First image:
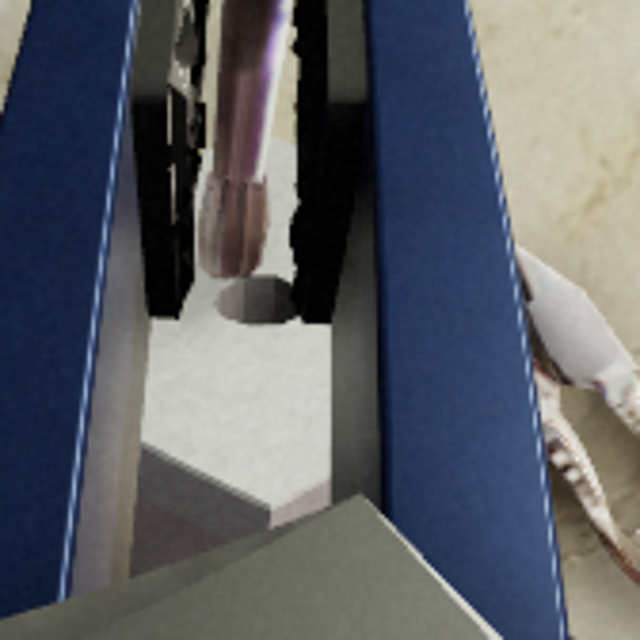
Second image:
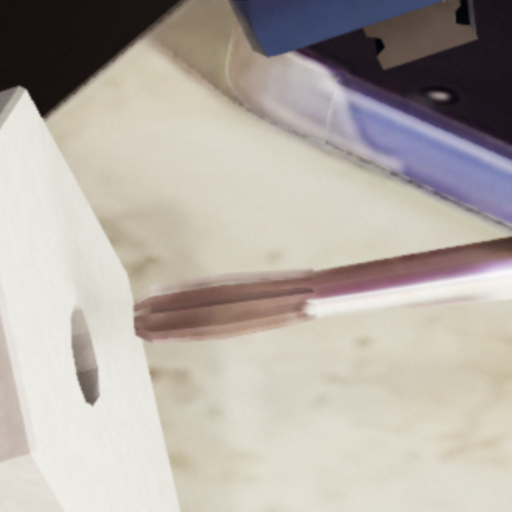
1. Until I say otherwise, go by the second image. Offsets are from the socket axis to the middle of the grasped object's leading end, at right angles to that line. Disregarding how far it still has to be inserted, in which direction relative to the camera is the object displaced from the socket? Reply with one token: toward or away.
away
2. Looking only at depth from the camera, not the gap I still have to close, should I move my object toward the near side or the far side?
Toward the near side.
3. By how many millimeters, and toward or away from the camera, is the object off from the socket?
3.4 mm away from the camera.
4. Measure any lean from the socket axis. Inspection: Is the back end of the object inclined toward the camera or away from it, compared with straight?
The back end is inclined 6° away from the camera.
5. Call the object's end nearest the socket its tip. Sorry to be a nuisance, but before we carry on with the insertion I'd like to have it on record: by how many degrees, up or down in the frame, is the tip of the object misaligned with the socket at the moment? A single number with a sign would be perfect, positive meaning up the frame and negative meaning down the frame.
+8°
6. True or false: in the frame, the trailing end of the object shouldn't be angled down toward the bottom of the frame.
True
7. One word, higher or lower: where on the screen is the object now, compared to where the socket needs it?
higher
